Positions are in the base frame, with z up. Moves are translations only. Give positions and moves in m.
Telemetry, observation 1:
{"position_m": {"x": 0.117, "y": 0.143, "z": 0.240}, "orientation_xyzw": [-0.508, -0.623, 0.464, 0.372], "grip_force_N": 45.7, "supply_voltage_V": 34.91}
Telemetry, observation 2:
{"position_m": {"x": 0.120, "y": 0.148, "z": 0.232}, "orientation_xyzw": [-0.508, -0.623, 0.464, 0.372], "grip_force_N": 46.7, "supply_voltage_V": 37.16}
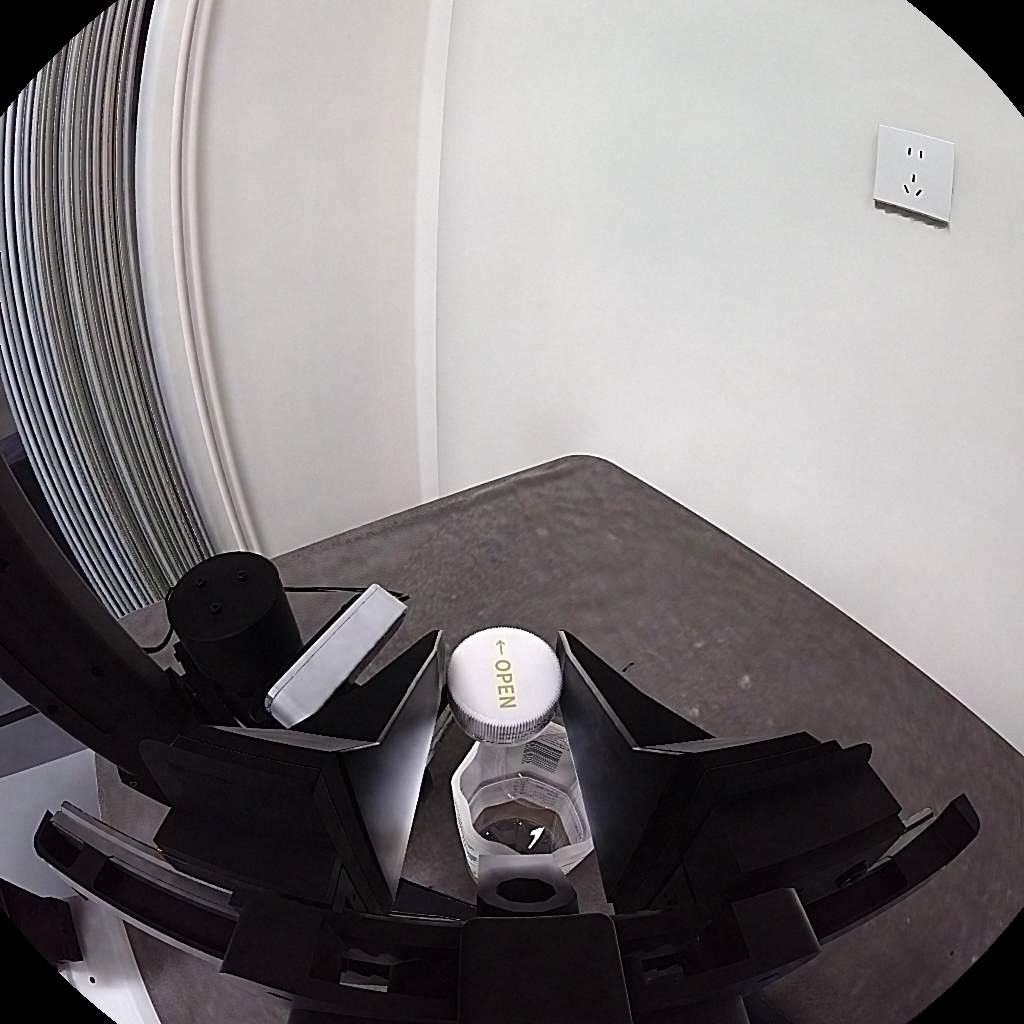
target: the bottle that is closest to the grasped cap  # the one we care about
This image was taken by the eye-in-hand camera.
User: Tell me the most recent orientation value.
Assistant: [-0.508, -0.623, 0.464, 0.372]
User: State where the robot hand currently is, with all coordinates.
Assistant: {"x": 0.120, "y": 0.148, "z": 0.232}
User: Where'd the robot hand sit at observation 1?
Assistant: {"x": 0.117, "y": 0.143, "z": 0.240}
